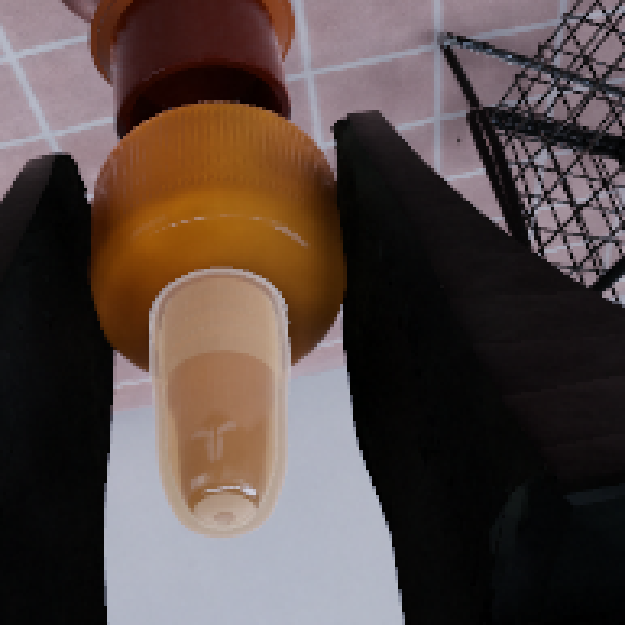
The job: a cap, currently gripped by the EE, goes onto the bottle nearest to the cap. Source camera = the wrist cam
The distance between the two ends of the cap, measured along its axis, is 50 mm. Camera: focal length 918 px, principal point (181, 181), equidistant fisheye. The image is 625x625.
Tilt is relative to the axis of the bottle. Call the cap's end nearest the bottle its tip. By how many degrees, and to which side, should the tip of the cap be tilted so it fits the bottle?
3° to the left
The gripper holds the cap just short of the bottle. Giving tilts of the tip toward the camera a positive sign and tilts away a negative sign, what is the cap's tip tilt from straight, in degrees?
-17°
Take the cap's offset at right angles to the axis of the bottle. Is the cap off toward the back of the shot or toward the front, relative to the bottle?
Toward the back
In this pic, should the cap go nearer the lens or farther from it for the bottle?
Nearer
